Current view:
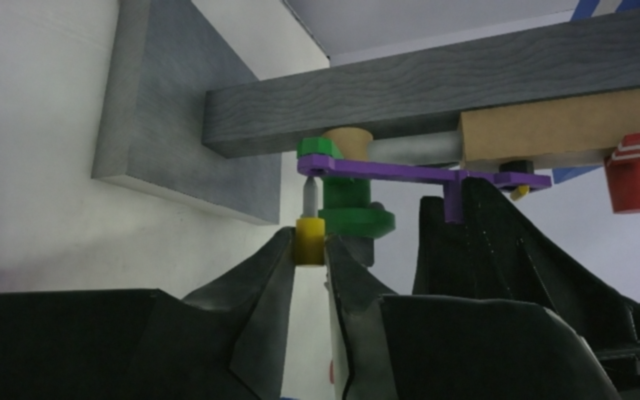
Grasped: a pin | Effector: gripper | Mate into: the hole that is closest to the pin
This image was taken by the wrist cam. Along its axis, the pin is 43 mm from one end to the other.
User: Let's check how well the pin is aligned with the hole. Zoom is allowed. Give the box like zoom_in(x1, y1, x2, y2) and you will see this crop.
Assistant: zoom_in(250, 150, 350, 250)
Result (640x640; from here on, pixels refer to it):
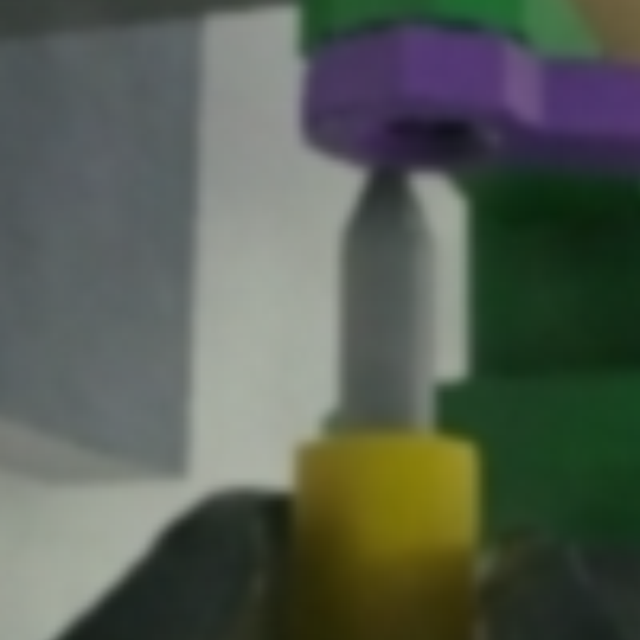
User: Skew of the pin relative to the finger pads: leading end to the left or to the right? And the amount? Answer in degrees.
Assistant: 0°
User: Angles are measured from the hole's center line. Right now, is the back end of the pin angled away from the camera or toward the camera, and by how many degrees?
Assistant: Toward the camera, 5 degrees
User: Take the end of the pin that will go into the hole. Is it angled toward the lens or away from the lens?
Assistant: Away from the lens
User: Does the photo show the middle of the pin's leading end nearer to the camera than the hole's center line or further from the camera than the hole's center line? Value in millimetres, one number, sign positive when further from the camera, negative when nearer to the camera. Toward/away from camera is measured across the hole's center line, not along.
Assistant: +0.5
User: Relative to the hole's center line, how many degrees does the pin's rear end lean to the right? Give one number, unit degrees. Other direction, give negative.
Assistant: +1
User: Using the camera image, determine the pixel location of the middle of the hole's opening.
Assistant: [425, 139]
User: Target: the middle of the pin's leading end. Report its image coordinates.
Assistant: [388, 169]
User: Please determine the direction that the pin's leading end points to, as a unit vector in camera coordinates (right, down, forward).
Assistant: [0.00, -0.96, 0.29]
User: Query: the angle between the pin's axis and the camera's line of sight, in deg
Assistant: 69°
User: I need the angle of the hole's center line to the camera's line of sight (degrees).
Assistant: 73°
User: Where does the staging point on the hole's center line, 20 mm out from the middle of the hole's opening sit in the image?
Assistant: [421, 399]
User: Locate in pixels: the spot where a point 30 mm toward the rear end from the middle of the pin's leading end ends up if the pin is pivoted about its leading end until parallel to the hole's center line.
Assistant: [381, 565]
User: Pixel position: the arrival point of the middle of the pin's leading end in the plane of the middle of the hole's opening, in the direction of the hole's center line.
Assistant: [389, 141]
